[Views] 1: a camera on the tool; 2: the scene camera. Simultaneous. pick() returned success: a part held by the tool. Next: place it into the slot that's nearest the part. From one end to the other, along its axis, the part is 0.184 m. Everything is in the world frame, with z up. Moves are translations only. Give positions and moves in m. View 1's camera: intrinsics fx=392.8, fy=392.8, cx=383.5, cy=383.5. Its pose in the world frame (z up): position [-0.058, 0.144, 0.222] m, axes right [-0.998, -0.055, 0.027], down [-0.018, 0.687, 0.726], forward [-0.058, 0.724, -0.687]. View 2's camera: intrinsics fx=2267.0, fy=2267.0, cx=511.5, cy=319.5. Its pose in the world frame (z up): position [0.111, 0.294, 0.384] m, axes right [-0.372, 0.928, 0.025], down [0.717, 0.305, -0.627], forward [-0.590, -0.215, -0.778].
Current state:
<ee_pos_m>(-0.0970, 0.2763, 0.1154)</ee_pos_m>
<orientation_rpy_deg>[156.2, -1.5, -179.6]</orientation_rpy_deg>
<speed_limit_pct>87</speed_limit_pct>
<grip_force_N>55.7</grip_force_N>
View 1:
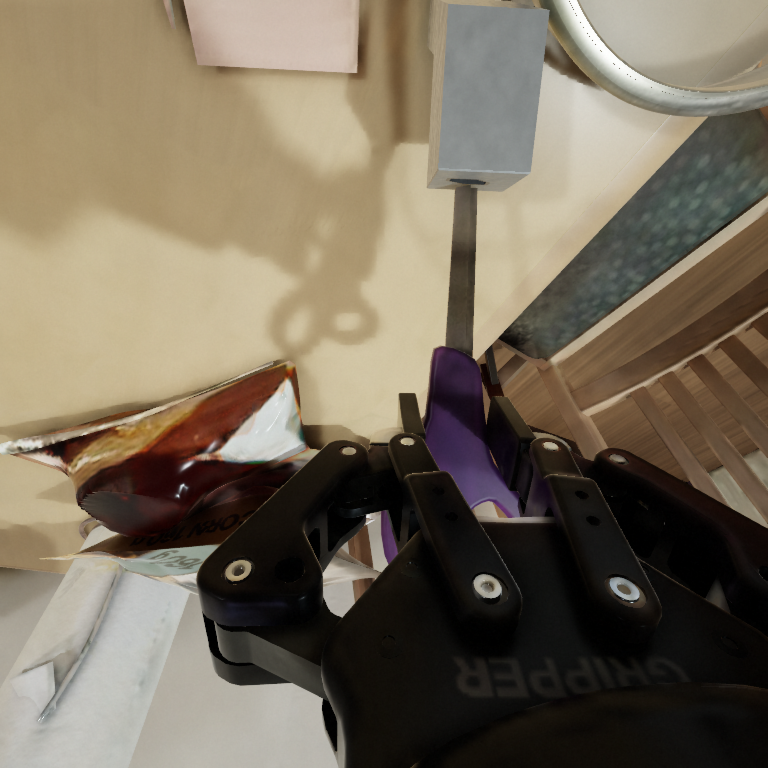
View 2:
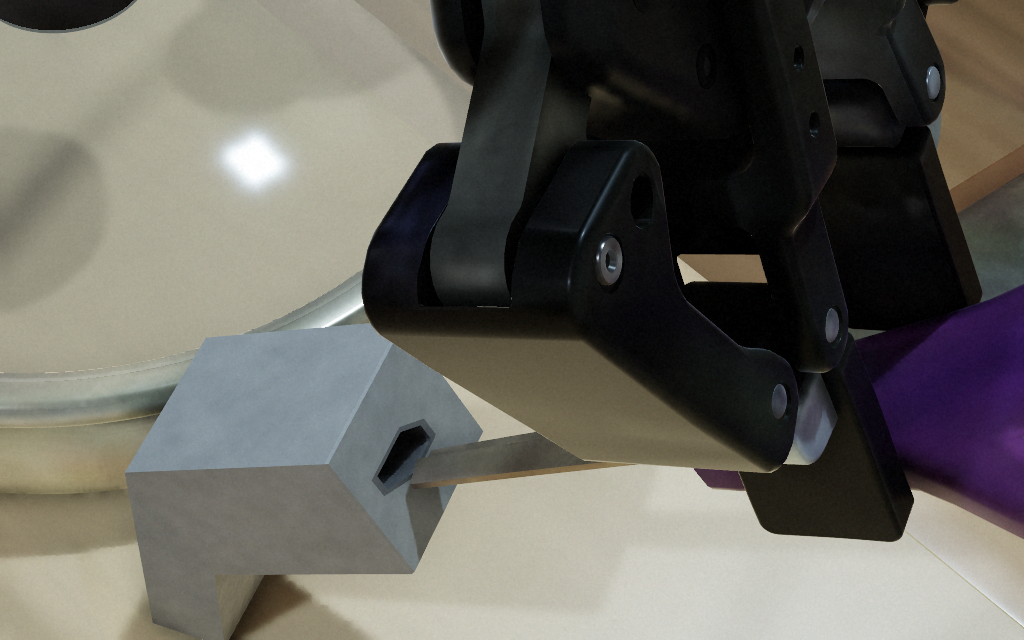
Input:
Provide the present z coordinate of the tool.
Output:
0.1154 m
